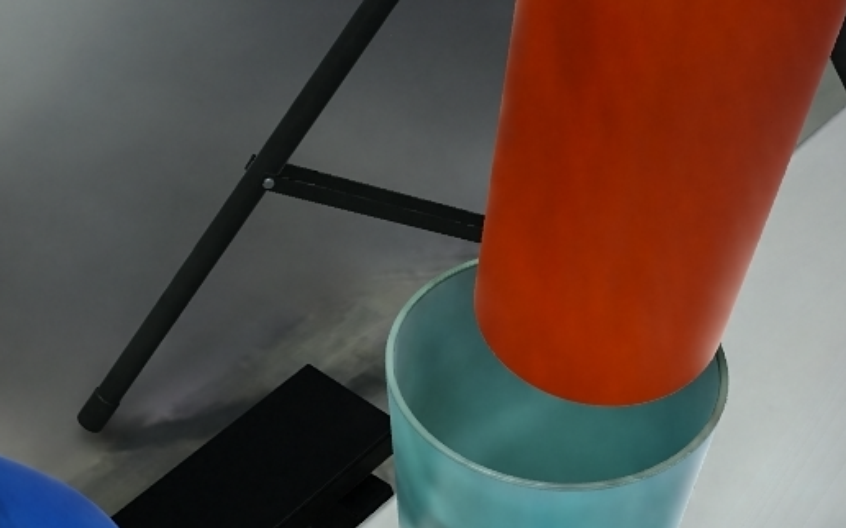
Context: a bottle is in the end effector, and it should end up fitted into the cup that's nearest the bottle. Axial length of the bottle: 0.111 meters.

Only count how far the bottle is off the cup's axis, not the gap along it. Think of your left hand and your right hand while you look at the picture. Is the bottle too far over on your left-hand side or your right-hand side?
It's too far over on the right-hand side.

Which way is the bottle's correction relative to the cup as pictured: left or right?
Left

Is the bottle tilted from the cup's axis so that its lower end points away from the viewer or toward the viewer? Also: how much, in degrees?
away, 7°

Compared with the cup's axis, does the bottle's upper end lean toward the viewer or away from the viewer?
toward

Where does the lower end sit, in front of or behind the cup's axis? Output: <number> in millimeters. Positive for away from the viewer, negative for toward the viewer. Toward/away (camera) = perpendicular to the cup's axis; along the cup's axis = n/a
6.2

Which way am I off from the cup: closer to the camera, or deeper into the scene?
Deeper into the scene.

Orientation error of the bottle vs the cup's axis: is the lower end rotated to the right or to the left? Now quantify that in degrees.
left, 4°
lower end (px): (596, 310)
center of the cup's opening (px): (554, 359)
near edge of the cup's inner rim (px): (535, 480)
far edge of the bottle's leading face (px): (608, 222)
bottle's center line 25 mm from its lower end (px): (628, 184)
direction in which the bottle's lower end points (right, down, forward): [0.04, 0.59, 0.81]
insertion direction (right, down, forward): [0.07, 0.69, 0.72]
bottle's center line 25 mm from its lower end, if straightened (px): (618, 167)
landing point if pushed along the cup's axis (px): (592, 333)
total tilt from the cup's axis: 8°
